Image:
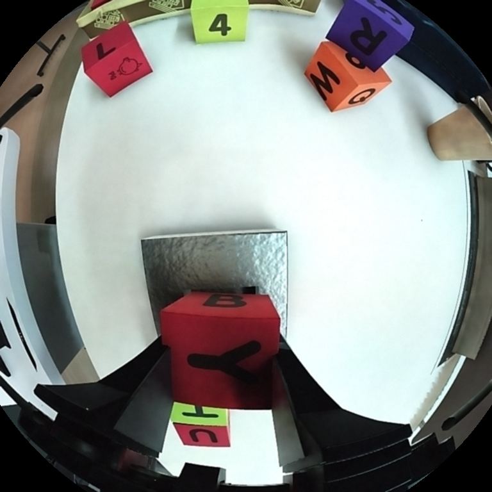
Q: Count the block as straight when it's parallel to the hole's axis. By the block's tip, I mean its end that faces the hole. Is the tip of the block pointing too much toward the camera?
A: No
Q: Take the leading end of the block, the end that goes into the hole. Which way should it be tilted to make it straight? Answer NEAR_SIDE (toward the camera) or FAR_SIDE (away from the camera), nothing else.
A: NEAR_SIDE
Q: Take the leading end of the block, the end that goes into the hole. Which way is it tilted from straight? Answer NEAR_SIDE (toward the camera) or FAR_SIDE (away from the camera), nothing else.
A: FAR_SIDE
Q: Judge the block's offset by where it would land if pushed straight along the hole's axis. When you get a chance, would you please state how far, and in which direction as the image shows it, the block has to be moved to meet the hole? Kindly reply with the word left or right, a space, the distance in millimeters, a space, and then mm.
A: left 4.1 mm
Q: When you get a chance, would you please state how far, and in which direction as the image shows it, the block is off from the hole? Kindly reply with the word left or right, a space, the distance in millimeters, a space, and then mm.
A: right 4.1 mm
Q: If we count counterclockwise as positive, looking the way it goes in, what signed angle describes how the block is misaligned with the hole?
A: -4.6°
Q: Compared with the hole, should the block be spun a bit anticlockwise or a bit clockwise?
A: anticlockwise
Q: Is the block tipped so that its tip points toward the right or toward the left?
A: Its tip points toward the right.
